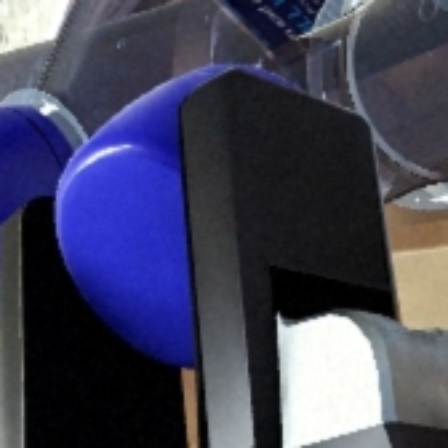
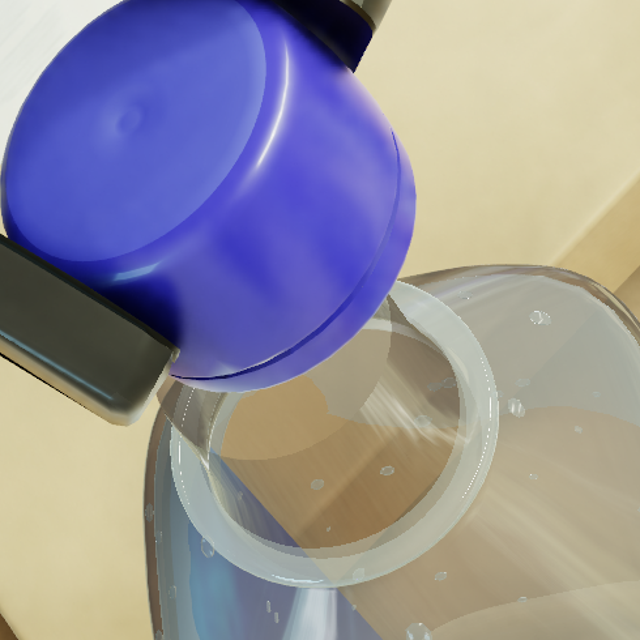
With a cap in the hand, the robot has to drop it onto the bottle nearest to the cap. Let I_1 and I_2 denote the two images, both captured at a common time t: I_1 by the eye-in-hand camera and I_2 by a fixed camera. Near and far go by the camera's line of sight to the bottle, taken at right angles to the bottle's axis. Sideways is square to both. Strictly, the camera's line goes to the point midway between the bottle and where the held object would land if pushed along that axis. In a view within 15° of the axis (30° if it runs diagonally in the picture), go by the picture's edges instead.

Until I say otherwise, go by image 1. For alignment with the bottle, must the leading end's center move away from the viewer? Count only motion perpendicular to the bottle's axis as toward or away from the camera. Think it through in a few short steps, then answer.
Image 1: leading end at x=254, y=174, bottle at x=320, y=130
Image 2: leading end at x=270, y=245, bottle at x=267, y=342
Let g be the gap along the axis, d the offset away from image 1's camera, and s the offset downward in image 1
s ≈ 1.5 mm
In image 1 it looks 9.3 mm out along the axis: 0.68 g + 0.74 d - 0.01 s = 9.3
In image 2 it looks 5.3 mm across the axis (right is positive): 0.95 d - 0.31 s = 5.3
Solving: g = 7.1 mm, d = 6.1 mm
Answer: no

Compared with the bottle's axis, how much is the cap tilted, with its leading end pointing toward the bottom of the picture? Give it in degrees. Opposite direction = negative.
-10

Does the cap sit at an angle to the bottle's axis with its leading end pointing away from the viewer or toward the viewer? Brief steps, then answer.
If it were straight, the cap would be seen about 47° from end-on
It's seen about 41° from end-on
Its tail end leans 47 - 41 = 6° toward the viewer, so its leading end points away from the viewer
Answer: away
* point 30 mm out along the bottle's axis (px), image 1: x=140, y=212
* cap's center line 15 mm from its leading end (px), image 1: x=187, y=232
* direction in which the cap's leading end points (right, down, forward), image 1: [0.53, -0.42, 0.74]
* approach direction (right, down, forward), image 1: [0.69, -0.30, 0.66]
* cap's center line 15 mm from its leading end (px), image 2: x=177, y=162
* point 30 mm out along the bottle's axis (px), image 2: x=141, y=171
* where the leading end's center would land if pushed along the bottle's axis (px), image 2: x=296, y=283
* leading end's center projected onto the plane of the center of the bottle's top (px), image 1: x=292, y=156

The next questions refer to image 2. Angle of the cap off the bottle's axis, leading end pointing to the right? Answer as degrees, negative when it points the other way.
10

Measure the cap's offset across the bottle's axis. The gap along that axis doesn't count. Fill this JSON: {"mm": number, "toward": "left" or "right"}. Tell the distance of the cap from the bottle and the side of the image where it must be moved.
{"mm": 5.2, "toward": "left"}

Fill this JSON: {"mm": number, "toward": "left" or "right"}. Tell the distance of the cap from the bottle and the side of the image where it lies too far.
{"mm": 5.2, "toward": "right"}
